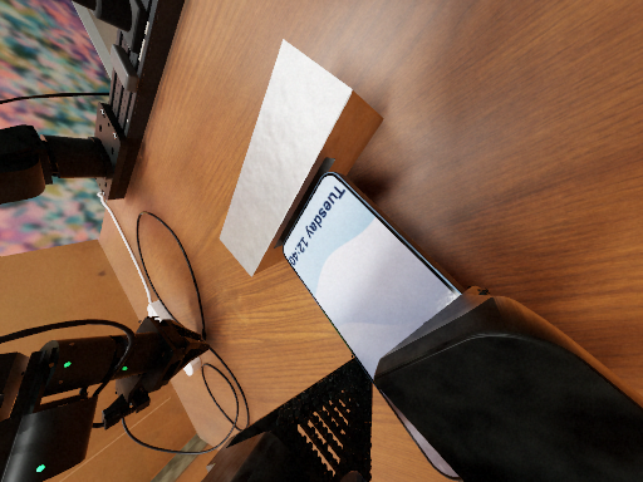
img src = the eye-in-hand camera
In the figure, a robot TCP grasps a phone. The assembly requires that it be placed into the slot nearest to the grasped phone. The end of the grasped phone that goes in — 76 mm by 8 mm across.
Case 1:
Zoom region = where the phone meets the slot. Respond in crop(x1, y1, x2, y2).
crop(190, 60, 530, 400)
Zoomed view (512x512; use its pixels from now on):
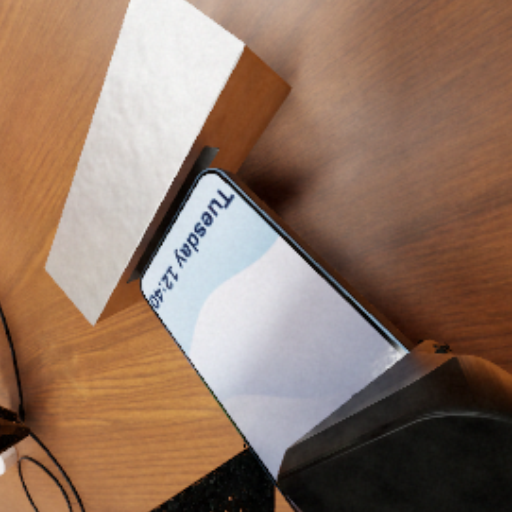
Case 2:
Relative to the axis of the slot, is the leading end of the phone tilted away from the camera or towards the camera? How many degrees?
away, 9°
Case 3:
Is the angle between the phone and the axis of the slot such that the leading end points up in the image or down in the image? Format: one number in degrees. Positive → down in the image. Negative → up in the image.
-5
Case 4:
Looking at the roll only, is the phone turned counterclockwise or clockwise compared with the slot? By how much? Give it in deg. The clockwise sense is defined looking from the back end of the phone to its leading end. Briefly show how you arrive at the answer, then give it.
Across its leading end, its midline runs from (143, 278) to (208, 168)
Matched to the slot, that would run from (142, 278) to (208, 168)
So it's rolled about 1° counterclockwise
Answer: counterclockwise, 1°
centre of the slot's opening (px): (167, 224)
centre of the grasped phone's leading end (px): (171, 230)
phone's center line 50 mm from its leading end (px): (241, 314)
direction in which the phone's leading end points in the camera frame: [-0.59, -0.72, 0.35]
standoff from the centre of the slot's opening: 4.5 mm
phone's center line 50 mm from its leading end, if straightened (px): (249, 308)
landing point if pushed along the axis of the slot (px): (164, 224)
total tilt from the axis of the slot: 10°
